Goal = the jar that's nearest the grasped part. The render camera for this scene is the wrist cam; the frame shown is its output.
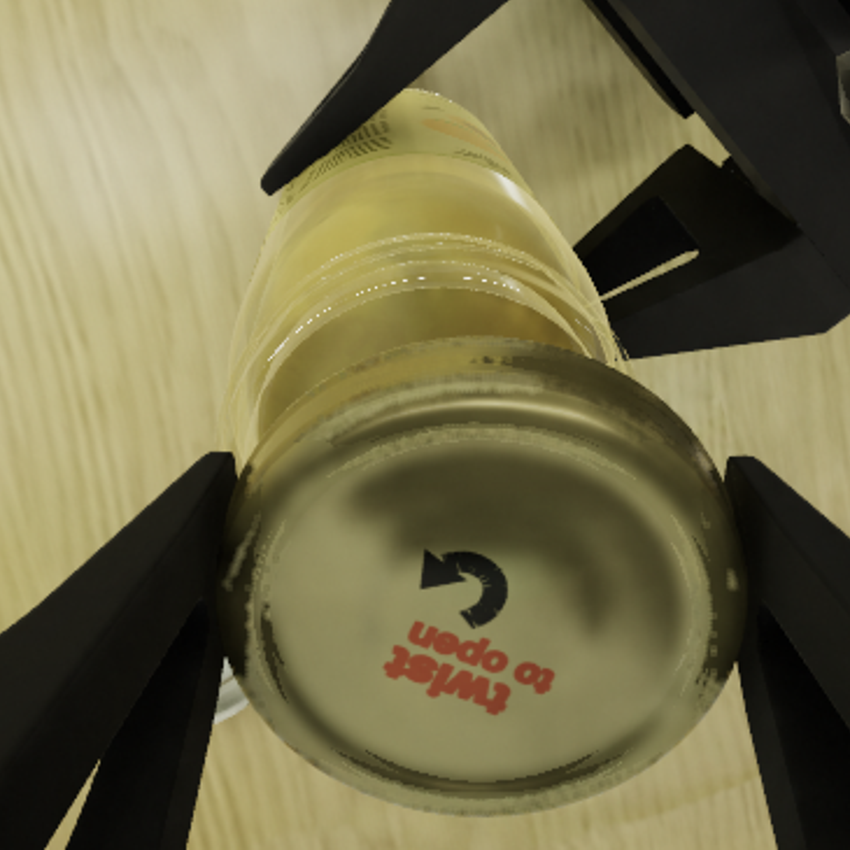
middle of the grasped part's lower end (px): (479, 561)
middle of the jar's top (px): (437, 476)
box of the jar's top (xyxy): [217, 268, 648, 668]
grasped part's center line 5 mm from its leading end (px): (480, 596)
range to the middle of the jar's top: 11.6 cm
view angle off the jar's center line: 31°
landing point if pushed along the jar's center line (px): (472, 523)
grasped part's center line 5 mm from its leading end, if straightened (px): (484, 591)
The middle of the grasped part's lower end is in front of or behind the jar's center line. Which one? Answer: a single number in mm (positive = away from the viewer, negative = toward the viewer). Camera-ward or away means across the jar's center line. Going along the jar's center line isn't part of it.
6.8
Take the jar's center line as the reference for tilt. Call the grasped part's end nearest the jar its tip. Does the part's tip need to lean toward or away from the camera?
It needs to lean away from the camera.
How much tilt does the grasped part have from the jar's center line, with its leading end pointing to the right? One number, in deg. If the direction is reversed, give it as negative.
7
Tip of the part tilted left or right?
Right
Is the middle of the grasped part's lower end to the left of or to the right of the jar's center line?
right
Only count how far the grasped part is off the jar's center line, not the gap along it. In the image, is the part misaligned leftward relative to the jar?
No
